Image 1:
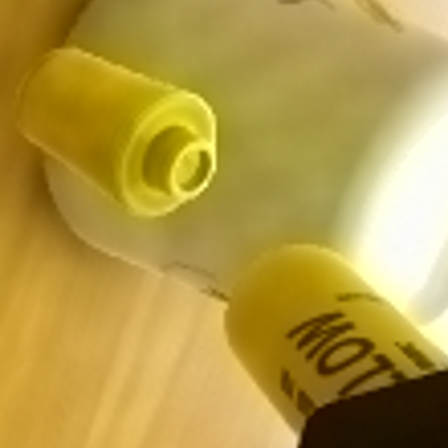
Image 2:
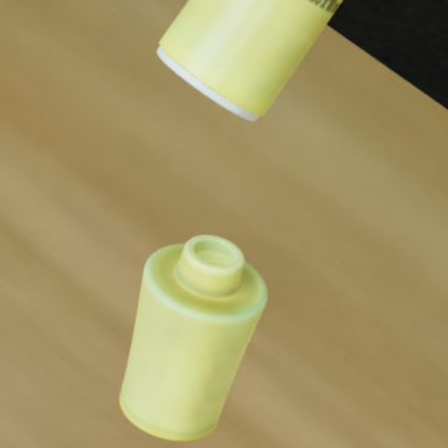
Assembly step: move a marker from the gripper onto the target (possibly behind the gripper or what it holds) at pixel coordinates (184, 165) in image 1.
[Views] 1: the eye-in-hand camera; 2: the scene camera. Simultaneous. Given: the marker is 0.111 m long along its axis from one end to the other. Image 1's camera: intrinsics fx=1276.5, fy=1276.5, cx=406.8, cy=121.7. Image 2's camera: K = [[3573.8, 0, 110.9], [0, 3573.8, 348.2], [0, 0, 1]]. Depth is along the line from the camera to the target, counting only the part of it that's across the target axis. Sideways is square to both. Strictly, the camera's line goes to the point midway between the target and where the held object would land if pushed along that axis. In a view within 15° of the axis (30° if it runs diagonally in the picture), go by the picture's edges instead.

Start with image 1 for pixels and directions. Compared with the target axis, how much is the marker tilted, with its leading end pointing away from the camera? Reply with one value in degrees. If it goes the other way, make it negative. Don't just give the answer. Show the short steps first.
If it were straight, the marker would be seen about 57° from end-on
It's seen about 28° from end-on
Its back end leans 57 - 28 = 29° closer to the camera, so its leading end points farther from the camera
Final answer: +29
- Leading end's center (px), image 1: (290, 309)
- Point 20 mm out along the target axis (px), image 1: (289, 223)
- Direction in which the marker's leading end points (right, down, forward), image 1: [-0.40, -0.22, 0.89]
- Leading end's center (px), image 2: (205, 87)
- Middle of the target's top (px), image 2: (212, 261)
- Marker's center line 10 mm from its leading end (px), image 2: (245, 29)
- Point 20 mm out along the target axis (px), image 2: (245, 150)
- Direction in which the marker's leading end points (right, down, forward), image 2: [-0.57, 0.80, 0.19]
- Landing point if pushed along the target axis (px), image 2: (165, 225)
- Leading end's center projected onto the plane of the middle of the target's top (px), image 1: (160, 231)
